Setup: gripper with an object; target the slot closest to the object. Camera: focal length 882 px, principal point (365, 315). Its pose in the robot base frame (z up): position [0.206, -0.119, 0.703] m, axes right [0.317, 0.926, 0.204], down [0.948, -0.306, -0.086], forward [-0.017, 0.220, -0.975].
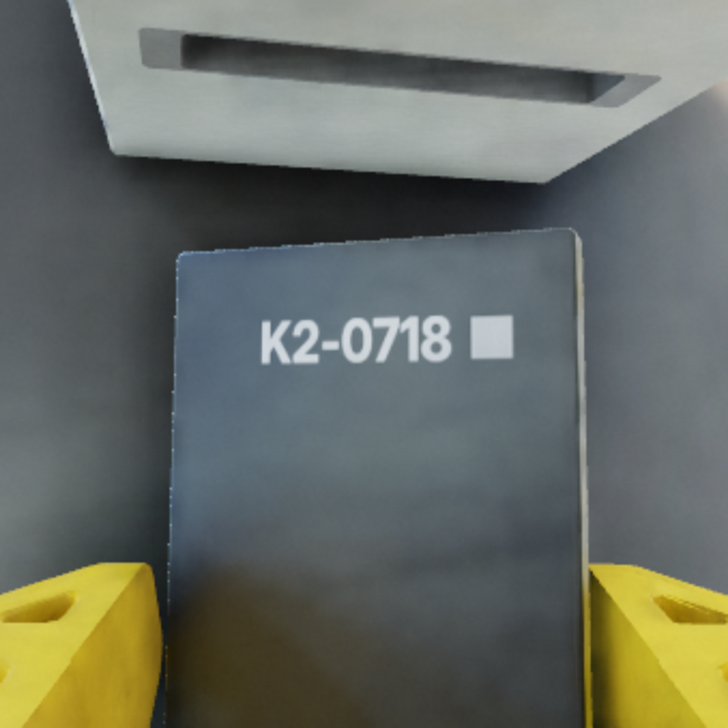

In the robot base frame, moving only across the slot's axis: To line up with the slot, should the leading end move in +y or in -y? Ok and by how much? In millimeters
+y, 3.1 mm
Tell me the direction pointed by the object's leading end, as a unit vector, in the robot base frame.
[-0.94, 0.33, -0.02]
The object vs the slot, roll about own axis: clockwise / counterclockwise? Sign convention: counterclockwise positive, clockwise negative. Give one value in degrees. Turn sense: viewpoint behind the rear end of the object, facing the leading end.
32
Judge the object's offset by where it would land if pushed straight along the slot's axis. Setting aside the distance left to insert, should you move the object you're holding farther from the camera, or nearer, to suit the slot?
Nearer
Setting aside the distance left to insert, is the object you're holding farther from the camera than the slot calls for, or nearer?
Farther
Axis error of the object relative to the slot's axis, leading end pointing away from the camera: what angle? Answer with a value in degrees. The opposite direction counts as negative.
1
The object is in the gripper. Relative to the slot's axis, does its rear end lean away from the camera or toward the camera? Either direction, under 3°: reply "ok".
ok
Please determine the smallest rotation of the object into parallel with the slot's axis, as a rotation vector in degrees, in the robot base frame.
[0, 1, 0]
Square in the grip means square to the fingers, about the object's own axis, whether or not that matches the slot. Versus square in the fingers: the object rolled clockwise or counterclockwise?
Counterclockwise
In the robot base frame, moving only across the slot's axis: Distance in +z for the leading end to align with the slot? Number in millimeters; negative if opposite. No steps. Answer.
2.2
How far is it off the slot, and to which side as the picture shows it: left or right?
3.7 mm to the left
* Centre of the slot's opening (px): (405, 72)
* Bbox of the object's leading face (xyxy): [174, 225, 582, 260]
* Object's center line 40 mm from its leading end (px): (366, 628)
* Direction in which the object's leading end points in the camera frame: [0.01, -0.99, 0.11]
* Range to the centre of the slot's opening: 9.9 cm
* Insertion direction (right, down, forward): [0.01, -1.00, 0.09]
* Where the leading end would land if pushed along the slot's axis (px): (370, 76)
